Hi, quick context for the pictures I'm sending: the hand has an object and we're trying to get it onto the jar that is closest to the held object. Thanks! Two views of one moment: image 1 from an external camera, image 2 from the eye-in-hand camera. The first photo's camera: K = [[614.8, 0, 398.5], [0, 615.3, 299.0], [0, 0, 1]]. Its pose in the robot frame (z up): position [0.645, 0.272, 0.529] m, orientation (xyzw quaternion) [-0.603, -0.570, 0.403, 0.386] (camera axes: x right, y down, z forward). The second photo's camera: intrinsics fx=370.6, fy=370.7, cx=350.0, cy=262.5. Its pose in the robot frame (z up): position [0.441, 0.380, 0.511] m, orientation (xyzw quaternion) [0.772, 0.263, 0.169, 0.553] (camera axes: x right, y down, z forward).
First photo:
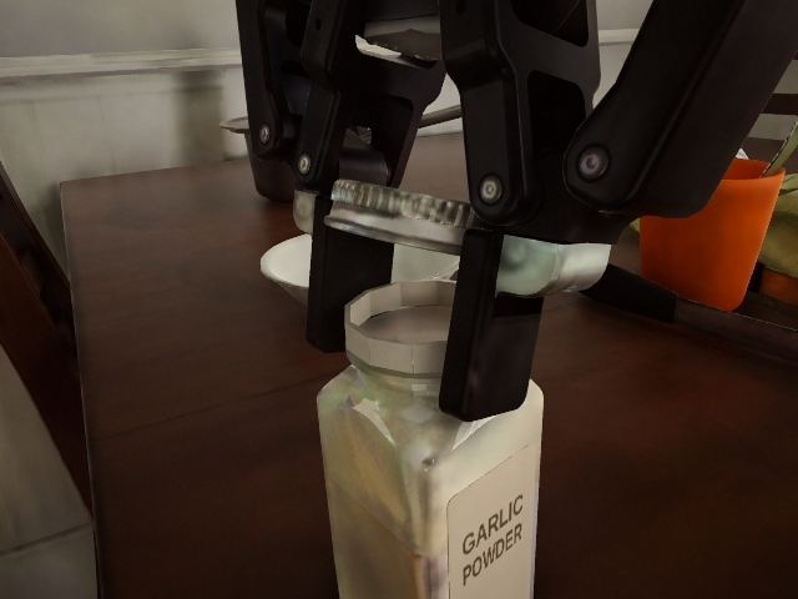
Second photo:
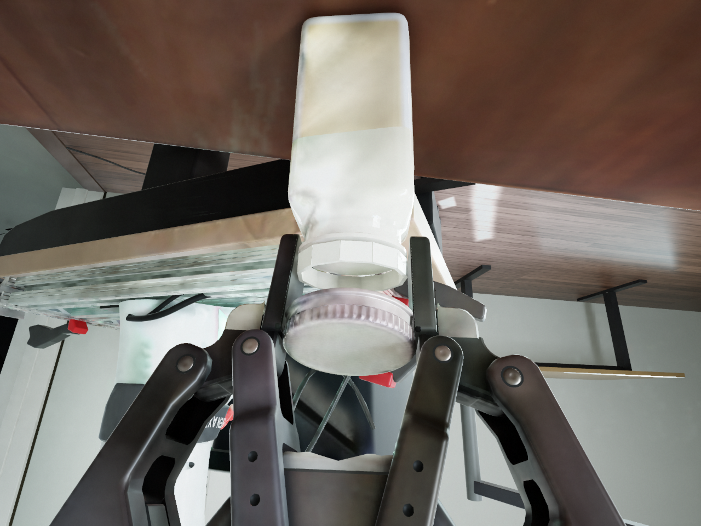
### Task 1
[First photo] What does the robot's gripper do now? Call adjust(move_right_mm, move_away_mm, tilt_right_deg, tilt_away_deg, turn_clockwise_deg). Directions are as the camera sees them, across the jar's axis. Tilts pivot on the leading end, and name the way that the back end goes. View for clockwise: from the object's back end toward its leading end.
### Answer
adjust(0.2, 0.0, -13, -13, 0)
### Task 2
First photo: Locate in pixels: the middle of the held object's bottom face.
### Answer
(423, 242)
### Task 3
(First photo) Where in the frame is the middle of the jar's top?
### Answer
(426, 307)
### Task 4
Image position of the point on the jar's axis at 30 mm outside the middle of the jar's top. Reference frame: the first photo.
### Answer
(422, 177)
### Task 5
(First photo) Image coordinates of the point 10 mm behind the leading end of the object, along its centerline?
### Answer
(432, 197)
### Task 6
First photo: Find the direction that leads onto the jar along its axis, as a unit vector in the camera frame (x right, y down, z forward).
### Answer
[0.05, 0.92, 0.38]
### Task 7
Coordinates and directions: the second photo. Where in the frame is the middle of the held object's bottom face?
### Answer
(350, 323)
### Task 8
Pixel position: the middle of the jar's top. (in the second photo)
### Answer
(351, 279)
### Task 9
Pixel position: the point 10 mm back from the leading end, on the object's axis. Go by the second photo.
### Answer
(348, 351)
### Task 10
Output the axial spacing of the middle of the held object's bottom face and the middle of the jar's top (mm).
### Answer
16
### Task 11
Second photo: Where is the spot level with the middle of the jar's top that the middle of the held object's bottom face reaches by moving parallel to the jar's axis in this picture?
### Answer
(351, 279)
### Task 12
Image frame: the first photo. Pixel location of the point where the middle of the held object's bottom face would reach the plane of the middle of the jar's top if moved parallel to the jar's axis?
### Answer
(425, 307)
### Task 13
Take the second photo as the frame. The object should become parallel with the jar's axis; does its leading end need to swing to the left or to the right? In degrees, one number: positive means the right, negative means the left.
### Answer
-1
